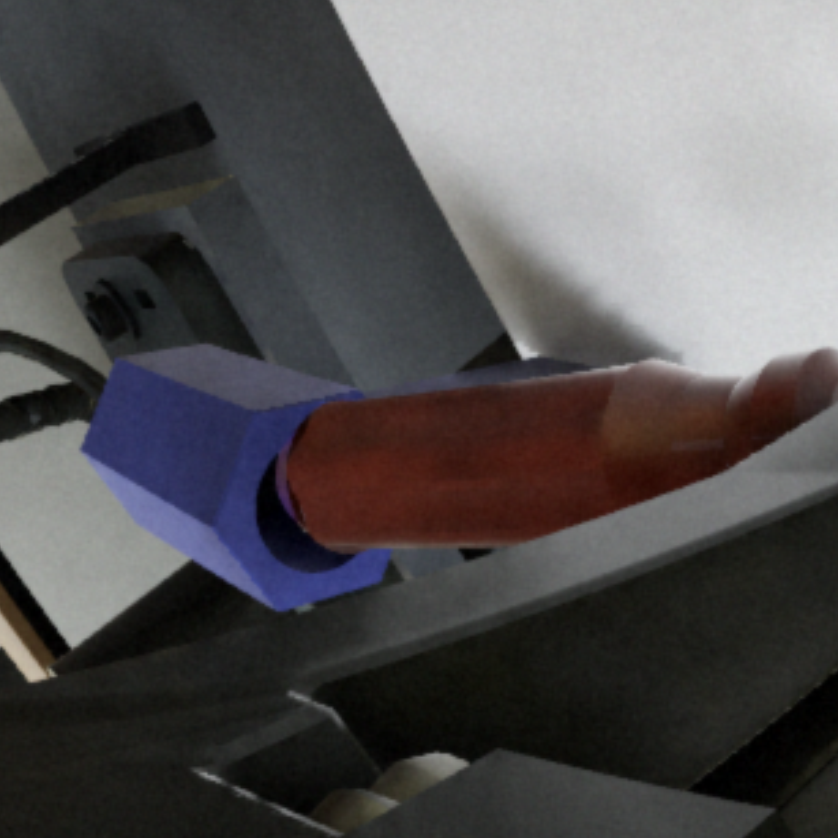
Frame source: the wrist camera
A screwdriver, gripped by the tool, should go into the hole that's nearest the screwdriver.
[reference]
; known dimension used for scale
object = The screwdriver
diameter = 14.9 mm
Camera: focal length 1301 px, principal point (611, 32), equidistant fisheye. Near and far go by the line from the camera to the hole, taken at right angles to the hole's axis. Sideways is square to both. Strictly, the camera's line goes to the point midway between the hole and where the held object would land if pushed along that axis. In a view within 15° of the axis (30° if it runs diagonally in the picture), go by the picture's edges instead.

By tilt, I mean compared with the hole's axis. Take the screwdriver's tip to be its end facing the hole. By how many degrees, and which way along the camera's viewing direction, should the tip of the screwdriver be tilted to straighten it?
3° away from the camera
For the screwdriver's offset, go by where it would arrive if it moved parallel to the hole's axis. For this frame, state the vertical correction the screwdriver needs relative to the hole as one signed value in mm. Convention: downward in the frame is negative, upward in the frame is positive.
-1.8 mm
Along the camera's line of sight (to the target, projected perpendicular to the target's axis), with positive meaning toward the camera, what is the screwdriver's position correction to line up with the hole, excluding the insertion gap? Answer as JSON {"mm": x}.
{"mm": -9.9}
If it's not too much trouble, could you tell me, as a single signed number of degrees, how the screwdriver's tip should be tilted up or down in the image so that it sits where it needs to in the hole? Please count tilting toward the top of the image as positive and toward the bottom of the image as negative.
+16°
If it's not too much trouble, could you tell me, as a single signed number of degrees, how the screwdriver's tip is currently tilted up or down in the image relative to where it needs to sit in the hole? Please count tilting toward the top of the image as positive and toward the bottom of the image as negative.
-16°
